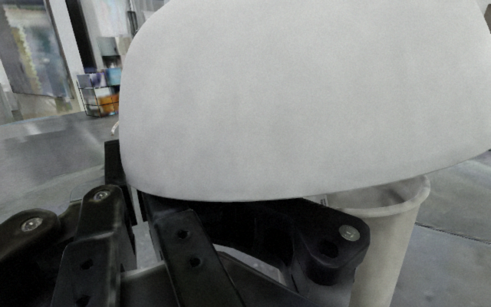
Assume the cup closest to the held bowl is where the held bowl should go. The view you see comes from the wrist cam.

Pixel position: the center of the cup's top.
(338, 168)

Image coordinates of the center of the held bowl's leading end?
(289, 131)

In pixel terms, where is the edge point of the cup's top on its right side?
(425, 172)

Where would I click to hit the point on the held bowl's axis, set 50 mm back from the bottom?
(276, 34)

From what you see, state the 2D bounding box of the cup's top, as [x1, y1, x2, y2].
[262, 144, 430, 211]

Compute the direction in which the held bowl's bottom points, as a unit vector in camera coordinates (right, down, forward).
[0.18, 0.95, 0.25]

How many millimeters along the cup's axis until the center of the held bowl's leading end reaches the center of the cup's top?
26.5 mm

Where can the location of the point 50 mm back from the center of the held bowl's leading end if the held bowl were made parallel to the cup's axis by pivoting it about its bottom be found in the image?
(288, 31)

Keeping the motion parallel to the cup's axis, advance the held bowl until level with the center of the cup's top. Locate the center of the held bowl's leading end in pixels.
(290, 174)

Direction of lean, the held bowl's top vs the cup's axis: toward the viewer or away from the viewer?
Away

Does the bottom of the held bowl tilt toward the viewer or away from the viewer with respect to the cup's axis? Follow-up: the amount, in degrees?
Toward, 4 degrees

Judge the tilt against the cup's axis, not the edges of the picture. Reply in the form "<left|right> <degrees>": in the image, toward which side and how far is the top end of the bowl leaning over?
left 8

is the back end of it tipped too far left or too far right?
left

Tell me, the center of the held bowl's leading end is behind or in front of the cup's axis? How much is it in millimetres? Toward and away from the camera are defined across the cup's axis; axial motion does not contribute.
In front, 11.1 mm

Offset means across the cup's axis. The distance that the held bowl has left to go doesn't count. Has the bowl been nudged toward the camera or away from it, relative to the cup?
Toward it
